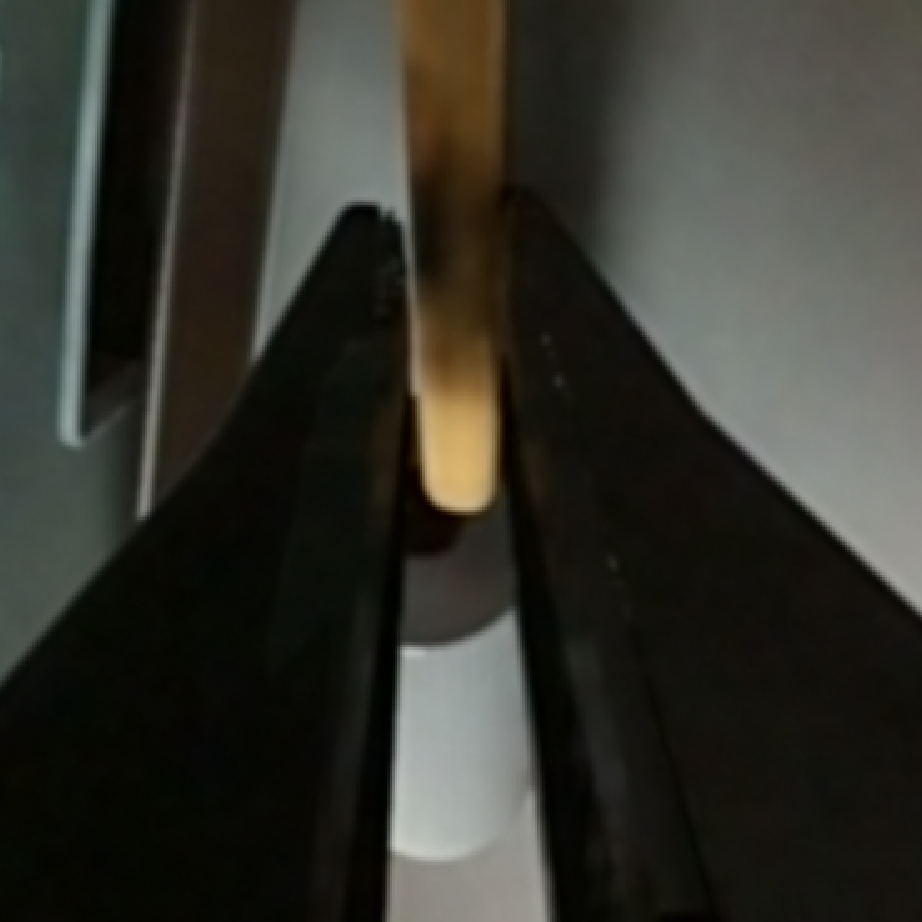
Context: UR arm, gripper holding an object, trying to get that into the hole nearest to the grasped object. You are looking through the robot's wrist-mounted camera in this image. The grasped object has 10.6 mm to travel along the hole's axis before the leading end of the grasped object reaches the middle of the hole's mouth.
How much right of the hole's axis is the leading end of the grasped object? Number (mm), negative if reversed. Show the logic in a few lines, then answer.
Leading end at (460, 479), hole at (417, 510)
Gap along the axis ≈ 10.6 mm
Pushed straight in, it lands at (462, 537)
Its miss has a component of 43.6 px right
Scale that way ≈ 9.48 px/mm
Offset = 43.6 / 9.48 = 4.6 mm
So: 4.6

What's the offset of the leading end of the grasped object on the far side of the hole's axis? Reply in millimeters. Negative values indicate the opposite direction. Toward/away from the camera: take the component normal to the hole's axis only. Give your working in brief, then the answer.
Leading end at (460, 479), hole at (417, 510)
Gap along the axis ≈ 10.6 mm
Pushed straight in, it lands at (462, 537)
Its miss has a component of 27.8 px towards the camera
Scale that way ≈ 9.55 px/mm
Offset = 27.8 / 9.55 = 2.9 mm
So: -2.9

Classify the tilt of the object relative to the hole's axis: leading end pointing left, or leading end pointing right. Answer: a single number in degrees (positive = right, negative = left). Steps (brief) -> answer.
Leading end at (460, 479)
50 mm back along its center line: (453, 114)
If it were straight, that would be at (448, 114)
The difference has a component of 5.2 px right
At about 12.99 px/mm, that's 5.2 / 12.99 = 0.4 mm
Its rear end leans asin(0.4 / 50) = 0° that way
So: 0

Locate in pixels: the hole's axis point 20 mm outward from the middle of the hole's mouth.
(409, 397)

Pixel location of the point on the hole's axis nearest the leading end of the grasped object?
(413, 453)
